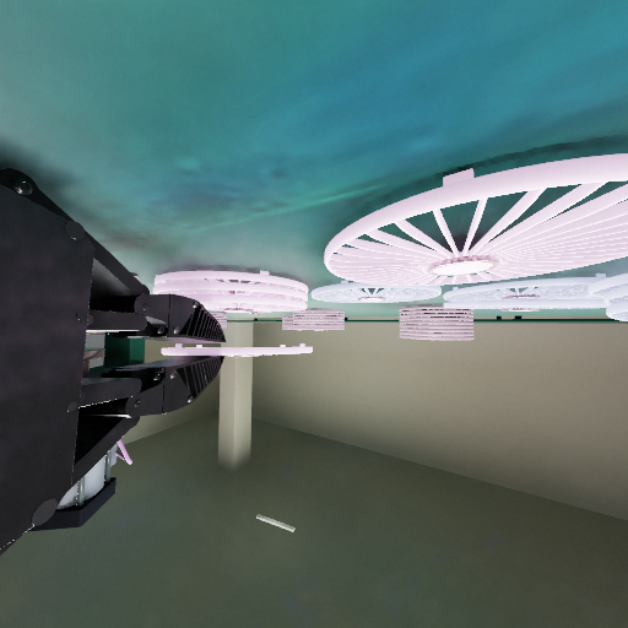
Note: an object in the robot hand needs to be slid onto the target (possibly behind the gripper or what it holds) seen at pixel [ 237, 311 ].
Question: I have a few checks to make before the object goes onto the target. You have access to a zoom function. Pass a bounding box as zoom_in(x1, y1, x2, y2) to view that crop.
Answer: zoom_in(130, 210, 350, 430)
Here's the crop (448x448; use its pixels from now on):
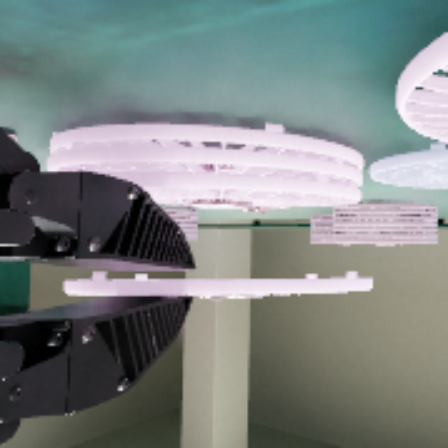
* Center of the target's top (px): (220, 207)
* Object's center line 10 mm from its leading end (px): (232, 293)
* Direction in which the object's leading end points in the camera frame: [-0.01, -0.99, 0.14]
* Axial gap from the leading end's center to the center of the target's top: 33.2 mm
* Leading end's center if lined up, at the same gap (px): (218, 273)
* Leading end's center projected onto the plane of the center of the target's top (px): (234, 207)

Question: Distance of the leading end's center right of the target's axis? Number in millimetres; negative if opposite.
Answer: 6.7

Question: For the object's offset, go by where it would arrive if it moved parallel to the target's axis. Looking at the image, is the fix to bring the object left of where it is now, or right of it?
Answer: The fix is to bring it left.

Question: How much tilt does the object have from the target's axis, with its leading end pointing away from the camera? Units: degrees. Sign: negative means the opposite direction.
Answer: 5

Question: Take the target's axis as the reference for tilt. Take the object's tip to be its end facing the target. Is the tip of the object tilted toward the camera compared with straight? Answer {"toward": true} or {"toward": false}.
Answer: {"toward": false}
